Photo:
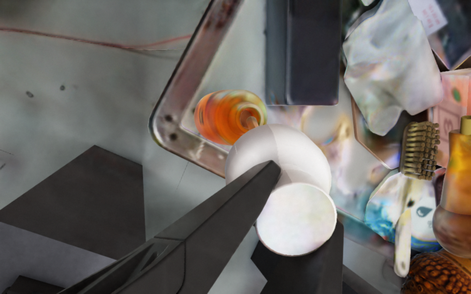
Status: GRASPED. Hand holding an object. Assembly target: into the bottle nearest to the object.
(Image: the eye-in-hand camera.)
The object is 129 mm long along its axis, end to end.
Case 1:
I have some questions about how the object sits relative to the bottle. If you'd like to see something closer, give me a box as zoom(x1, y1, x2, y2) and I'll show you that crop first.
zoom(210, 70, 310, 170)
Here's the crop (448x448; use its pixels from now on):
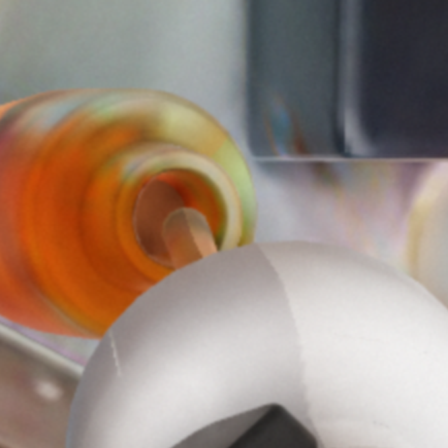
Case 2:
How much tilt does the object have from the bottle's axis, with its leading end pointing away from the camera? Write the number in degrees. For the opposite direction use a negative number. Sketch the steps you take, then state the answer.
Leading end at (184, 229)
50 mm back along its center line: (226, 315)
If it were straight, that would be at (331, 240)
The difference has a component of 91.7 px nearer to the camera
At about 8.3 px/mm, that's 91.7 / 8.3 = 11.0 mm
Its back end leans asin(11.0 / 50) = 13° that way, so its leading end points further from the camera
=> 13
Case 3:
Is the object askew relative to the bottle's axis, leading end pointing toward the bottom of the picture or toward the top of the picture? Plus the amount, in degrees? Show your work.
Leading end at (184, 229)
50 mm back along its center line: (226, 315)
If it were straight, that would be at (331, 240)
The difference has a component of 80.7 px toward the bottom of the picture
At about 8.92 px/mm, that's 80.7 / 8.92 = 9.0 mm
Its back end leans asin(9.0 / 50) = 10° that way, so its leading end points toward the top of the picture
=> Up, 10°
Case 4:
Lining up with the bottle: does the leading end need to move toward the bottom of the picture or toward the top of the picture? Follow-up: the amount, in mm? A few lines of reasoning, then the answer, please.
Leading end at (184, 229), bottle at (180, 218)
Gap along the axis ≈ 7.0 mm
Pushed straight in, it lands at (169, 228)
Its miss has a component of 10.4 px toward the bottom of the picture
Scale that way ≈ 6.69 px/mm
Offset = 10.4 / 6.69 = 1.6 mm
=> Up, 1.6 mm
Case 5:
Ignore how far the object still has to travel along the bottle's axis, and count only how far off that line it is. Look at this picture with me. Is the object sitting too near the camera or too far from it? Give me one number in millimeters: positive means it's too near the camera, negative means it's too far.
+1.7 mm
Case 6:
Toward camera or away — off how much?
1.7 mm toward the camera.
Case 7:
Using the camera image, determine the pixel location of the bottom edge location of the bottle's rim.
(177, 268)
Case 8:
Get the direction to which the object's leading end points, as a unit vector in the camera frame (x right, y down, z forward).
[-0.05, -0.27, 0.96]
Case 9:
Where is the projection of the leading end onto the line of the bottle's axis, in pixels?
(196, 219)
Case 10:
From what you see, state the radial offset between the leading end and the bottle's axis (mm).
2.3 mm
